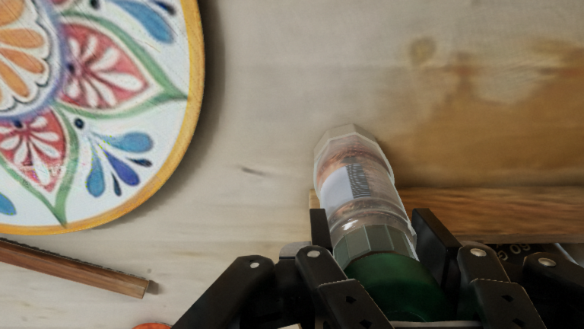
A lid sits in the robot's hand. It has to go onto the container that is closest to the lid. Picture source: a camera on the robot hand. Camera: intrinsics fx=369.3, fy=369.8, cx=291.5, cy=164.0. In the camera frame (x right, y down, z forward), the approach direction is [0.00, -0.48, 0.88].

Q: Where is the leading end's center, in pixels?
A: (383, 298)
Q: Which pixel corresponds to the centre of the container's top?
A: (379, 280)
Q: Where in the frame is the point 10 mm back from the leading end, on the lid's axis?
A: (389, 318)
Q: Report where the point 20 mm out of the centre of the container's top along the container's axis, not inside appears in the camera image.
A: (390, 323)
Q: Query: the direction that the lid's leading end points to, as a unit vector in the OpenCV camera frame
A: [0.02, -0.33, 0.94]
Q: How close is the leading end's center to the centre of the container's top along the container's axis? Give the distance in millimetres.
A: 10 mm
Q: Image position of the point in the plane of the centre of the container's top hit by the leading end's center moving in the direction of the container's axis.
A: (378, 277)
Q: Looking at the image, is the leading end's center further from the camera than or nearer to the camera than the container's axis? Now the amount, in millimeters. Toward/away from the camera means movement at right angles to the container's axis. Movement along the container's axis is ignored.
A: nearer, 2 mm
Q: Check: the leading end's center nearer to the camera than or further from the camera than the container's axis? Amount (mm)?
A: nearer, 2 mm
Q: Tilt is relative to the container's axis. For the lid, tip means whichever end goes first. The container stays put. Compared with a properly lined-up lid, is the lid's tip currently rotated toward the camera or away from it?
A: The tip is rotated 9° away from the camera.
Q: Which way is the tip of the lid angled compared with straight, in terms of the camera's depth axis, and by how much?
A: Away from the camera, 9°
